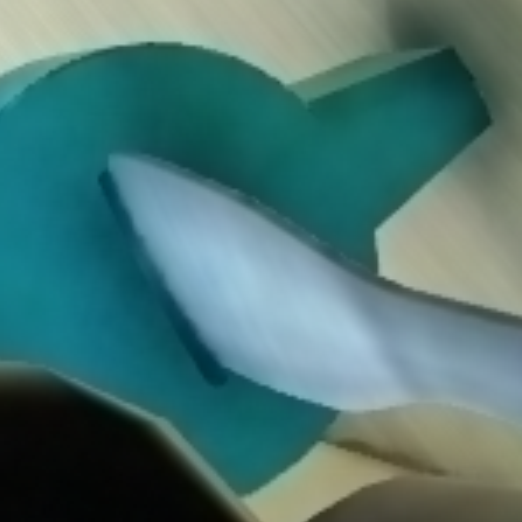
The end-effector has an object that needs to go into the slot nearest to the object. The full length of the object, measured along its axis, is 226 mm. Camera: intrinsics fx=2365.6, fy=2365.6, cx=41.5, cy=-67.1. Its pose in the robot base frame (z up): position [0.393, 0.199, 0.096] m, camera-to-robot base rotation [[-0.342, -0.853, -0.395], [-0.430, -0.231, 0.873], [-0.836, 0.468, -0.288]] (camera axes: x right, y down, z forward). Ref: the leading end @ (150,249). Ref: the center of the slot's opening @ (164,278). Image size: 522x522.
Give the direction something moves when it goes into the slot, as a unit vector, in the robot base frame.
[-0.36, 0.93, 0.00]

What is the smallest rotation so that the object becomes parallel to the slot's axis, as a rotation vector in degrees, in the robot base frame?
[2, 1, 2]

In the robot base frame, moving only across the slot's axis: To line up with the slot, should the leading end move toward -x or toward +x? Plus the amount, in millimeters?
3.3 mm -x

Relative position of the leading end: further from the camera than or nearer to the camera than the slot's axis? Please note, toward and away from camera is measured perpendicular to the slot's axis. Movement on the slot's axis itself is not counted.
Nearer

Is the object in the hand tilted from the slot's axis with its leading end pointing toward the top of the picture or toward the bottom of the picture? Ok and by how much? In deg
3° up

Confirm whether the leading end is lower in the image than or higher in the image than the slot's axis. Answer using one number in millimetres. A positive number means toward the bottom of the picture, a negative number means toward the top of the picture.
-2.5

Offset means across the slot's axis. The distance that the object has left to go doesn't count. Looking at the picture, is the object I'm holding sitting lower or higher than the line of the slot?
higher

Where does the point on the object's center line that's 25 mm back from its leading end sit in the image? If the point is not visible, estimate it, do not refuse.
(244,277)

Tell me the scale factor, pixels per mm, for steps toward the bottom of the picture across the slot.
10.7

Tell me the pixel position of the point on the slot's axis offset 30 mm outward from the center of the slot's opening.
(283,295)

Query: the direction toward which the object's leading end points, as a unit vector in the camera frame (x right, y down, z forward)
[-0.27, 0.04, 0.96]

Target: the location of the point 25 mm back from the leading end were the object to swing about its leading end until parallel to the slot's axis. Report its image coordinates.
(247,260)

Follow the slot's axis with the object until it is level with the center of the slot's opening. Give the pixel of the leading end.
(140,248)
